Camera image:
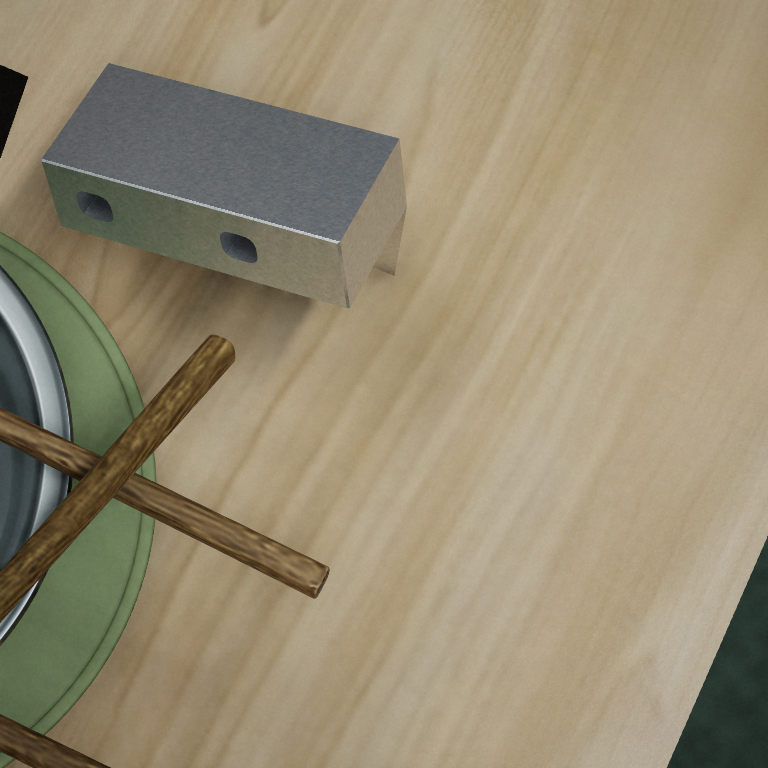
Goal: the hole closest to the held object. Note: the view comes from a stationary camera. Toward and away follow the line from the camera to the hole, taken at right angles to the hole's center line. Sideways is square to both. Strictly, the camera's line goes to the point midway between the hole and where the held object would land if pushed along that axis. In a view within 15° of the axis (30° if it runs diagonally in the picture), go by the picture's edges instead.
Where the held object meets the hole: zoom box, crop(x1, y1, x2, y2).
crop(120, 180, 390, 450)
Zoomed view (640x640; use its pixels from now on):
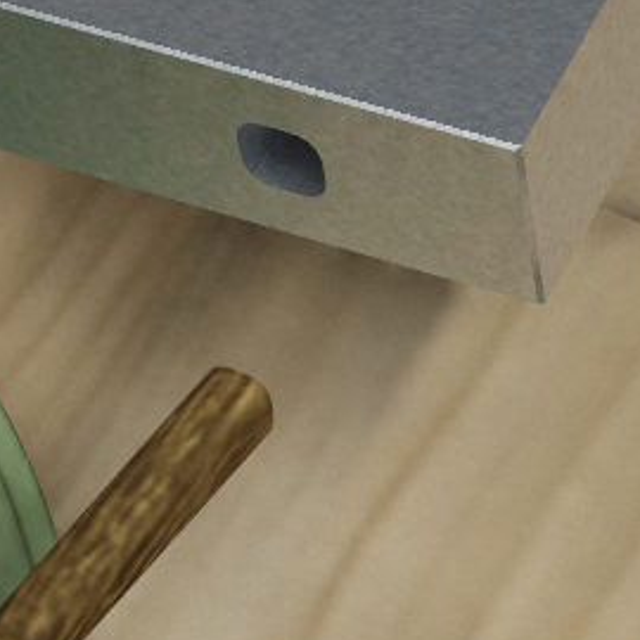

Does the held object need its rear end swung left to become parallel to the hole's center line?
no

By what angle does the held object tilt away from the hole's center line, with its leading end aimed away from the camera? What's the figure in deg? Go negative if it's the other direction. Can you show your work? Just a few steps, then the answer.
If it were straight, the held object would be seen about 59° from end-on
It's seen about 57° from end-on
Its rear end leans 59 - 57 = 2° towards the camera, so its leading end points away from the camera
Final answer: 2
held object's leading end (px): [244, 395]
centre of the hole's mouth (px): [281, 160]
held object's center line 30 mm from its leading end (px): [62, 600]
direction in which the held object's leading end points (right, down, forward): [0.51, -0.63, 0.58]
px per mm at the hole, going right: 10.3
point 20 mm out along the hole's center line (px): [190, 309]
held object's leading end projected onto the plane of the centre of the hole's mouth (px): [361, 199]
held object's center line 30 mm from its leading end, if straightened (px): [101, 637]
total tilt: 10 degrees
